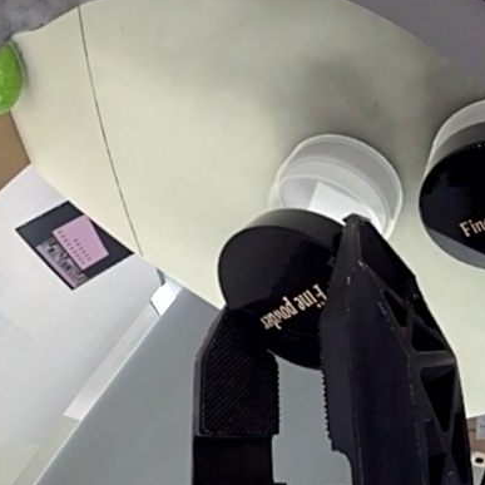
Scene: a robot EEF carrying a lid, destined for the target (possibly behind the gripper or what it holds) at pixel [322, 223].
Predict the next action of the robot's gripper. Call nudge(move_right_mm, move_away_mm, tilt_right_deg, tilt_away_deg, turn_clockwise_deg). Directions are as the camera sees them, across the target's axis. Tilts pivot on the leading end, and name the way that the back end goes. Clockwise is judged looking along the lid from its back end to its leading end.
nudge(-6.4, 13.5, 7, 16, 0)
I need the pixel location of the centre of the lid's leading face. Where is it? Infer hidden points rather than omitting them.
(309, 285)
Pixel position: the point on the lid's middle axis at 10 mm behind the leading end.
(293, 306)
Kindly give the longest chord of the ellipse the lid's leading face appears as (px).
172 px
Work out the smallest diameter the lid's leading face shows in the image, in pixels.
120 px
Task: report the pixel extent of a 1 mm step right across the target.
2.6
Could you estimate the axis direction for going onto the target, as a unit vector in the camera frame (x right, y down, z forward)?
[0.46, -0.63, 0.63]
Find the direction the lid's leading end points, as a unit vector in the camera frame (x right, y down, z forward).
[0.48, -0.37, 0.79]
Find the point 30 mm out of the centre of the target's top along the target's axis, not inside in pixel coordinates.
(286, 284)
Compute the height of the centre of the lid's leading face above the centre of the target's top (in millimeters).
33.0 mm
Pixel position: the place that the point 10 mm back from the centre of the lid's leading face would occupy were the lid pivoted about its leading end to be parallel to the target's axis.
(294, 312)
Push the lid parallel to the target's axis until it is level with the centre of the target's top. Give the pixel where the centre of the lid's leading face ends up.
(348, 211)
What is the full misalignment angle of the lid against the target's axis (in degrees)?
17.6 degrees
